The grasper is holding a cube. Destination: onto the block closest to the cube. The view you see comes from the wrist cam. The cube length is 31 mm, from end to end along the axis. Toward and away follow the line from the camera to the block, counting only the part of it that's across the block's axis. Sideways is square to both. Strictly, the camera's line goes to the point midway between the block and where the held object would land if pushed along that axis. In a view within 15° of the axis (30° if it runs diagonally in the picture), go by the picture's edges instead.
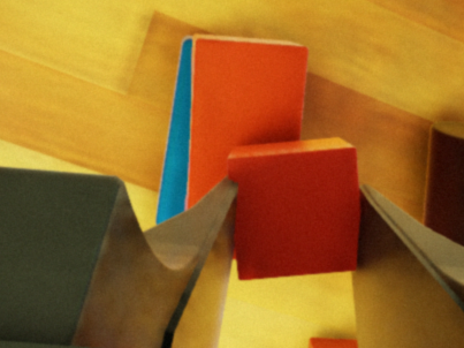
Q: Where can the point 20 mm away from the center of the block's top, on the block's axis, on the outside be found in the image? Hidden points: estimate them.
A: (253, 175)
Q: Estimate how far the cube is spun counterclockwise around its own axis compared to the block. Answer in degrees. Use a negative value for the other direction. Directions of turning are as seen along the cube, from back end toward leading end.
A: 9
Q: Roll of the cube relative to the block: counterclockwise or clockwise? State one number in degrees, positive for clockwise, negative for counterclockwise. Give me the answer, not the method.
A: -9
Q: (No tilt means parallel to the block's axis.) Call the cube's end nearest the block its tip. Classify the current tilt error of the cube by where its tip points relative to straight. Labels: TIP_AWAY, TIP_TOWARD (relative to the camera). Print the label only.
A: TIP_AWAY
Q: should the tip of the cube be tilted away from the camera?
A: no
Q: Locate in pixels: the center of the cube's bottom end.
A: (290, 193)
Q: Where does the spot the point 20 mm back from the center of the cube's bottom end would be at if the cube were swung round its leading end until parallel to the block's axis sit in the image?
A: (304, 216)
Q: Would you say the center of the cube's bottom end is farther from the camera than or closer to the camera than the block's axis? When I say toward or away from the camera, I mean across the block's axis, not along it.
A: Farther
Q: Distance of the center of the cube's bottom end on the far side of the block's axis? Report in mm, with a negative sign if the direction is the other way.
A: 13.5
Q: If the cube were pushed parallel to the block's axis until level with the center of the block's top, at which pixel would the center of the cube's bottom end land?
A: (287, 188)
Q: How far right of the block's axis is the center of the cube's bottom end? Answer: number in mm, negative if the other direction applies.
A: 6.2
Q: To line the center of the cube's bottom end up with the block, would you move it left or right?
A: Left
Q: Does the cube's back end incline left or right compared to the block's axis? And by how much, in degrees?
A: 3° left
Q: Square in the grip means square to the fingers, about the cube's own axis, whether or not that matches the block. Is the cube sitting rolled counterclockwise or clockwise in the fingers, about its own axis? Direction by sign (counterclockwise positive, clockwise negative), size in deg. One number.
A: 10
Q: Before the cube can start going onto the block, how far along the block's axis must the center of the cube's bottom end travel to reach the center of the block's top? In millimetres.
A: Unclear from nearly end-on: roughly 2 to 20 mm. A side view would settle it.
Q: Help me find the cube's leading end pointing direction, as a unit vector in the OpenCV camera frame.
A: [0.00, -0.17, 0.99]
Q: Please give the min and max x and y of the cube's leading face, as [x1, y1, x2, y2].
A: [232, 136, 347, 248]
